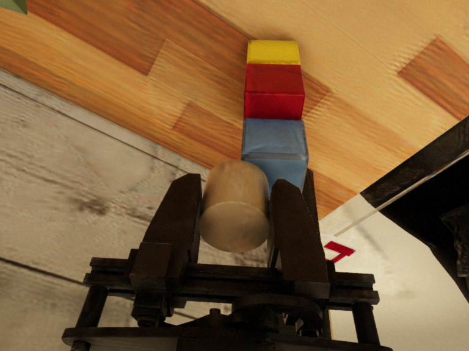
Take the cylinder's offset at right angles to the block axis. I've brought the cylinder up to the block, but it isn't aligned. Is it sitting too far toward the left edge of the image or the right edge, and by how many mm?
The left edge, 17 mm

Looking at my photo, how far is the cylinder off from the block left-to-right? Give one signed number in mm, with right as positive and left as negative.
-17 mm

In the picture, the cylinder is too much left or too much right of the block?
Too much left

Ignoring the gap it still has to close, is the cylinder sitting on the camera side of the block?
No

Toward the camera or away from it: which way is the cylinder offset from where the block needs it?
Away

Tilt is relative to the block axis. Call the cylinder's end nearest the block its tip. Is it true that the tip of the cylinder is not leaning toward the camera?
Yes

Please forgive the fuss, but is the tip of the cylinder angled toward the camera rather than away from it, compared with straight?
No

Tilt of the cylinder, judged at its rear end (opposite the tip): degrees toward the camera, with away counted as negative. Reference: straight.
8°
